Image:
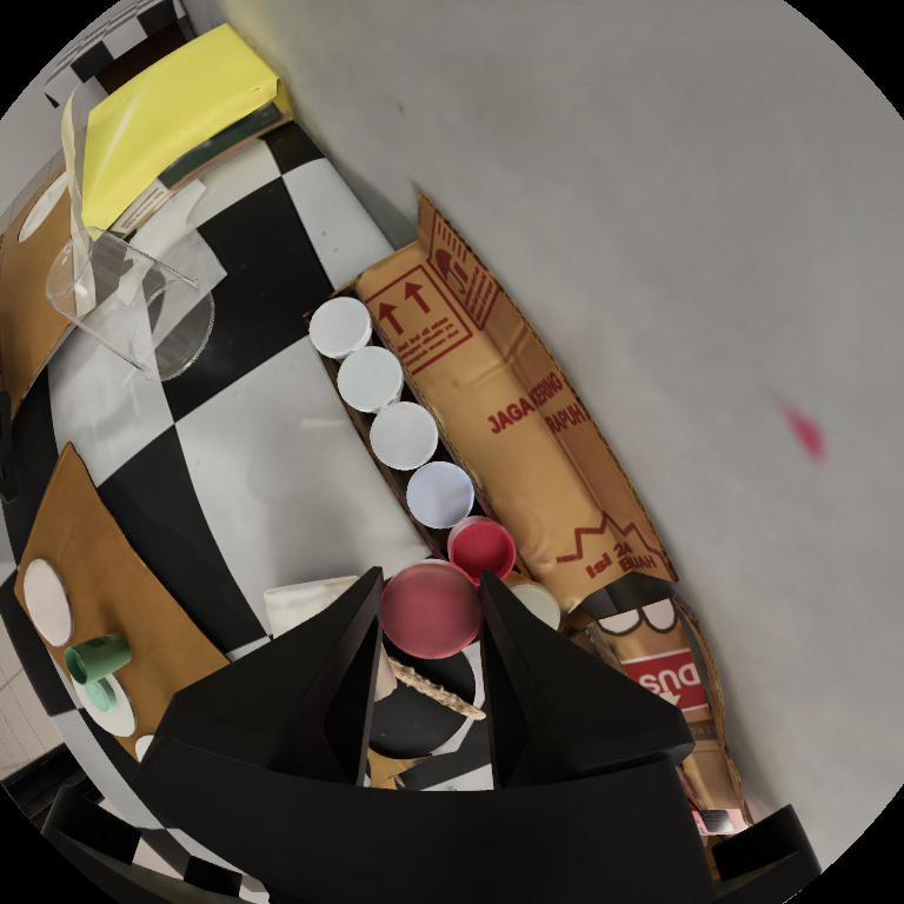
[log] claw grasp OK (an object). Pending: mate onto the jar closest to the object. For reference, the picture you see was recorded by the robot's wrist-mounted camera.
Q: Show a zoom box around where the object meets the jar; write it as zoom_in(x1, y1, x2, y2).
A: zoom_in(330, 450, 580, 700)
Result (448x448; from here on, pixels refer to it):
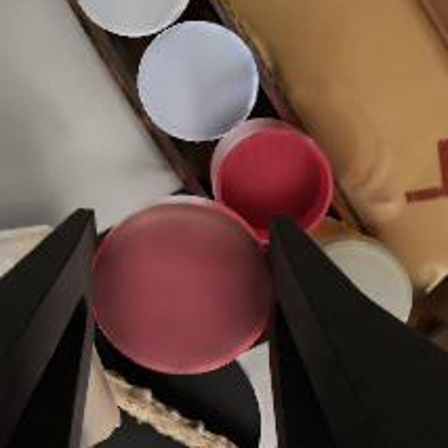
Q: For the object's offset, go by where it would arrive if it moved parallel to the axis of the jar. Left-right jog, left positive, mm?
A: -18.9 mm
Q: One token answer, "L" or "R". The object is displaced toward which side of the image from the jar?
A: L
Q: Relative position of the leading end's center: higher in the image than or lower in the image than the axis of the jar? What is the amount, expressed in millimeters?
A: 12.1 mm lower
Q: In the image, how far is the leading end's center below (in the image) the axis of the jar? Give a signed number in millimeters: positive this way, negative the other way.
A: 12.1
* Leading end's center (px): (182, 278)
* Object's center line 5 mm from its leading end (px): (181, 286)
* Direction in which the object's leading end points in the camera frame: [-0.03, 0.14, 0.99]
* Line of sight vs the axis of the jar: 12°
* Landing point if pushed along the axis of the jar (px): (184, 244)
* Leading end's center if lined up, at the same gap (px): (291, 211)
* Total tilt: 2°
